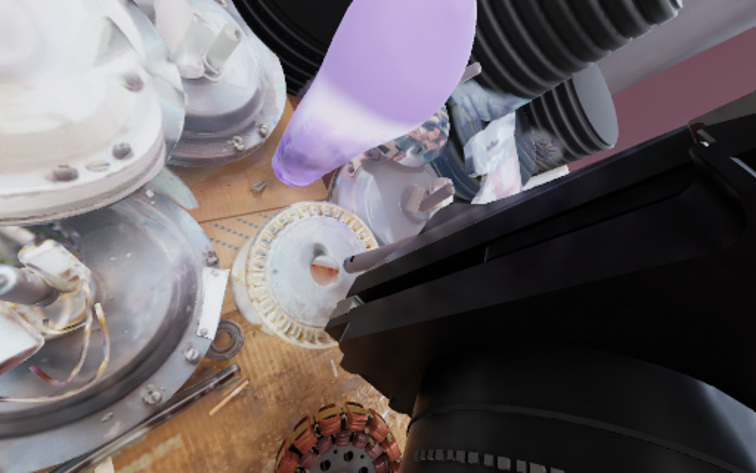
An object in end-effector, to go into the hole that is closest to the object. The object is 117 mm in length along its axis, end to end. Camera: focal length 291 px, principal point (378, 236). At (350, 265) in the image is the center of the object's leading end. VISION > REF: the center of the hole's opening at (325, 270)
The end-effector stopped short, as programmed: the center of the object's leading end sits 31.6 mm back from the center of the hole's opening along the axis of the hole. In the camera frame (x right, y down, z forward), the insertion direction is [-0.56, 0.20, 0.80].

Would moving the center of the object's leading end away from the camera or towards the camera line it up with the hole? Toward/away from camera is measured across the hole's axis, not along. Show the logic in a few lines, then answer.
Leading end at (350, 265), hole at (325, 270)
Gap along the axis ≈ 31.6 mm
Pushed straight in, it lands at (333, 269)
Its miss has a component of 7.8 px away from the camera
Scale that way ≈ 1.05 px/mm
Offset = 7.8 / 1.05 = 7.4 mm
Answer: towards
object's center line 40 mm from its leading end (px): (378, 257)
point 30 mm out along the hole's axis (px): (341, 266)
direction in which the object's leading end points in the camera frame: [-0.56, 0.21, 0.80]
